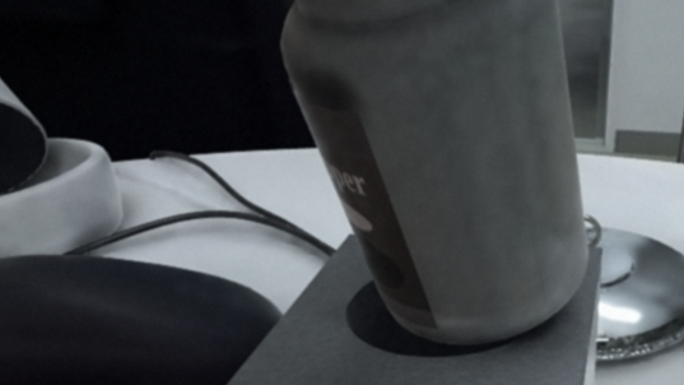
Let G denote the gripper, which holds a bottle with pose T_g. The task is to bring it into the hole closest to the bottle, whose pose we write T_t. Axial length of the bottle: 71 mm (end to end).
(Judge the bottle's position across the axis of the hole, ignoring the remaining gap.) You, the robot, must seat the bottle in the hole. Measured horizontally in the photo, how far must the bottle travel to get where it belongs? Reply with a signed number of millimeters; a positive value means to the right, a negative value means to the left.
-8.2 mm
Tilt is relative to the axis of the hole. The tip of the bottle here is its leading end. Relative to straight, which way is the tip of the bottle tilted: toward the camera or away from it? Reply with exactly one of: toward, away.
away
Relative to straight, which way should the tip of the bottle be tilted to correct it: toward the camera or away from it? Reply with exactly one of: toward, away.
toward
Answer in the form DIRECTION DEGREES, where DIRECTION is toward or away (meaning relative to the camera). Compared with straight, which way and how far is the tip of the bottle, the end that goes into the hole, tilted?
away 13
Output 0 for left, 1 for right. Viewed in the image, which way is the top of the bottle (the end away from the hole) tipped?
0
